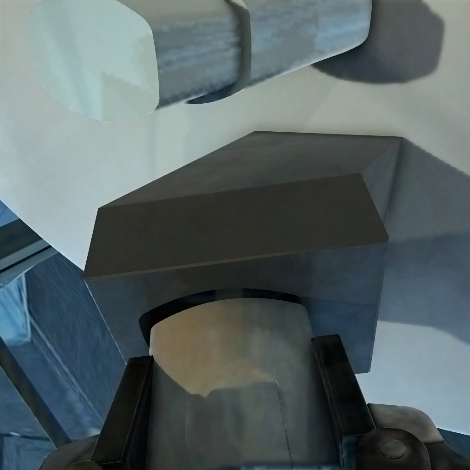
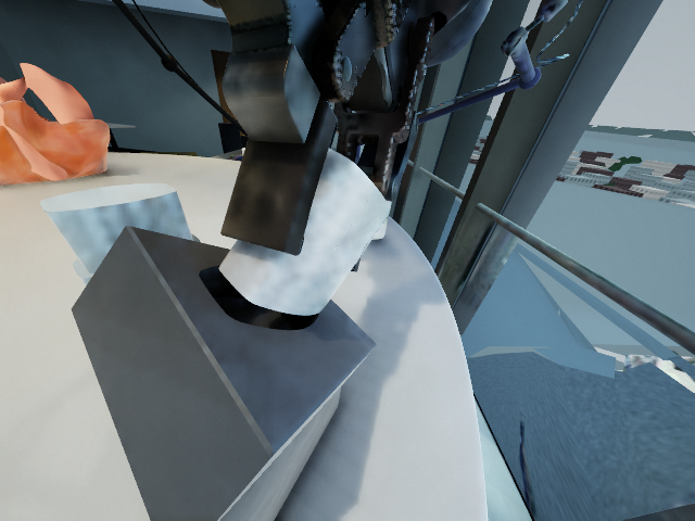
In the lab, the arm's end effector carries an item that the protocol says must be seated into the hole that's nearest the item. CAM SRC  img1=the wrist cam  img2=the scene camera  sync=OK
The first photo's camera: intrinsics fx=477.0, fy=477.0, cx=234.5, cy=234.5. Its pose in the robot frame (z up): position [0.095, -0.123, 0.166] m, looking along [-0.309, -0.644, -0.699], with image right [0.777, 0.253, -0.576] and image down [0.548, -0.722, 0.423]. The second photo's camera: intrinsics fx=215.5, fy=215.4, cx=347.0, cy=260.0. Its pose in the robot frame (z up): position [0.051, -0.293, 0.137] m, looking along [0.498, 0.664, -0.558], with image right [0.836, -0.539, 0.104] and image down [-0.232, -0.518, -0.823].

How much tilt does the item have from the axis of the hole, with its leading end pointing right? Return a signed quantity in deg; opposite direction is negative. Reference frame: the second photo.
+3

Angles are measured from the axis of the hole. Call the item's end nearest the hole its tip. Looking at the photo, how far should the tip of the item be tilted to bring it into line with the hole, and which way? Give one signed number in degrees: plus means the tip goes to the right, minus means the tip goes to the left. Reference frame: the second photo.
-3°

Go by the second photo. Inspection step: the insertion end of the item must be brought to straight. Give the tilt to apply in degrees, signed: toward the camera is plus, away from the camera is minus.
-2°
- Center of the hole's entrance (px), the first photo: [223, 326]
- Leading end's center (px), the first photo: [231, 334]
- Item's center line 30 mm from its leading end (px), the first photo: [239, 433]
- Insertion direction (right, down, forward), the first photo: [-0.07, -0.68, 0.73]
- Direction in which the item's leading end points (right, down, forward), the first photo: [-0.07, -0.63, 0.78]
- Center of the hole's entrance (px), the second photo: [273, 294]
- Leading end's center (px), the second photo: [282, 288]
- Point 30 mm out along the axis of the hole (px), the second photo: [324, 227]
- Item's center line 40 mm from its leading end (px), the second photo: [345, 196]
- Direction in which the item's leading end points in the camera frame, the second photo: [-0.58, 0.81, 0.07]
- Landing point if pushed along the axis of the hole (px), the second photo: [277, 295]
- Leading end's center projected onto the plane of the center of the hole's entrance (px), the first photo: [230, 326]
